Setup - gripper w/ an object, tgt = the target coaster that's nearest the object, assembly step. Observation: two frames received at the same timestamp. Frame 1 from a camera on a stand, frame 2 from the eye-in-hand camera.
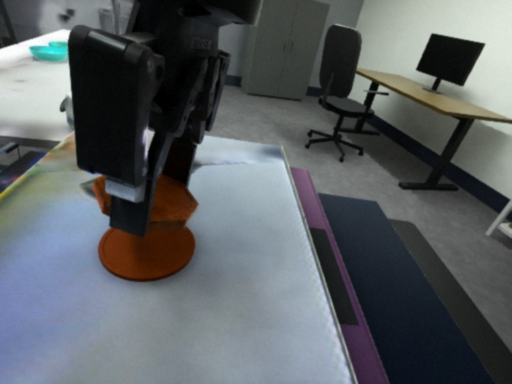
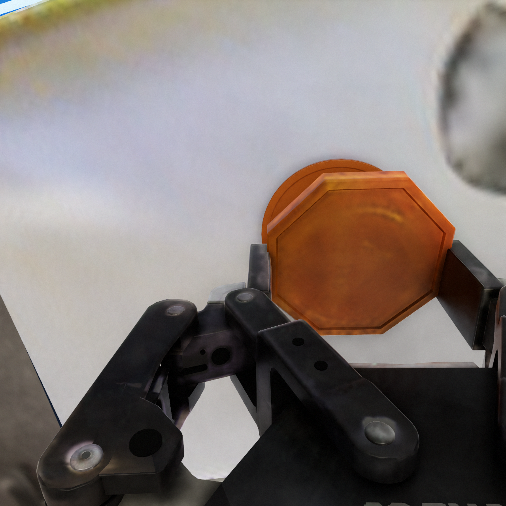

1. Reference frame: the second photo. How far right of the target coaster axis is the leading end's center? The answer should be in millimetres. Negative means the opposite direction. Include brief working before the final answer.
Leading end at x=353, y=254, target coaster at x=337, y=237
Gap along the axis ≈ 33.2 mm
Pushed straight on, it lands at x=348, y=228
Its miss has a component of 12.2 px right
Scale that way ≈ 2.35 px/mm
Offset = 12.2 / 2.35 = 5.2 mm
So: 5.2

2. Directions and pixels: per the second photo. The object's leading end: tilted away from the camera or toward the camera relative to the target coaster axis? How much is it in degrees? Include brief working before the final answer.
If it were straight, the object would be seen about 20° from end-on
It's seen about 33° from end-on
Its rear end leans 33 - 20 = 13° away from the camera, so its leading end points toward the camera
So: 13 degrees toward

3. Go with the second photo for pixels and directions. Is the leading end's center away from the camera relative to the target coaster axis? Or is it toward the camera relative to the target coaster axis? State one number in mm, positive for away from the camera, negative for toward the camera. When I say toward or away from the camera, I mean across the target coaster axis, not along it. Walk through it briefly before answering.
The second photo: leading end at x=353, y=254, target coaster at x=337, y=237
The first photo: leading end at x=147, y=200, target coaster at x=149, y=242
Let g be the gap along the axis, d the offset away from the second photo's camera, and s the offset to the right in the second photo
s ≈ 5.2 mm
In the second photo it looks 7.0 mm out along the axis: 0.31 g + 0.95 d - 0.04 s = 7.0
In the first photo it looks 28.4 mm out along the axis: 0.74 g - 0.19 d + 0.65 s = 28.4
Solving: g = 33.0 mm, d = -3.2 mm
So: -3.2

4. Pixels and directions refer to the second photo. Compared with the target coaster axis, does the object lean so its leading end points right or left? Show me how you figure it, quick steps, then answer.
Leading end at x=353, y=254
10 mm back along its center line: x=358, y=269
If it were straight, that would be at x=355, y=264
The difference has a component of 2.3 px right
At about 2.98 px/mm, that's 2.3 / 2.98 = 0.8 mm
Its rear end leans asin(0.8 / 10) = 5° that way, so its leading end points left
So: left
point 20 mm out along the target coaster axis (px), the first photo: x=149, y=221
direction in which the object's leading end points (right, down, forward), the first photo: [-0.39, 0.82, 0.42]
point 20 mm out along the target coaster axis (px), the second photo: x=339, y=252
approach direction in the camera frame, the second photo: [0.14, -0.34, 0.93]
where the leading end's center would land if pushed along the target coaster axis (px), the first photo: x=147, y=237

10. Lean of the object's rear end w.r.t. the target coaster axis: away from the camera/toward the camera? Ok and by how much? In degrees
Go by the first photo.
1 degree away

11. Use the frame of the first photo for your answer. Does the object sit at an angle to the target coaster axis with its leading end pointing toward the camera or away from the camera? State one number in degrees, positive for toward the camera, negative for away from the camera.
1
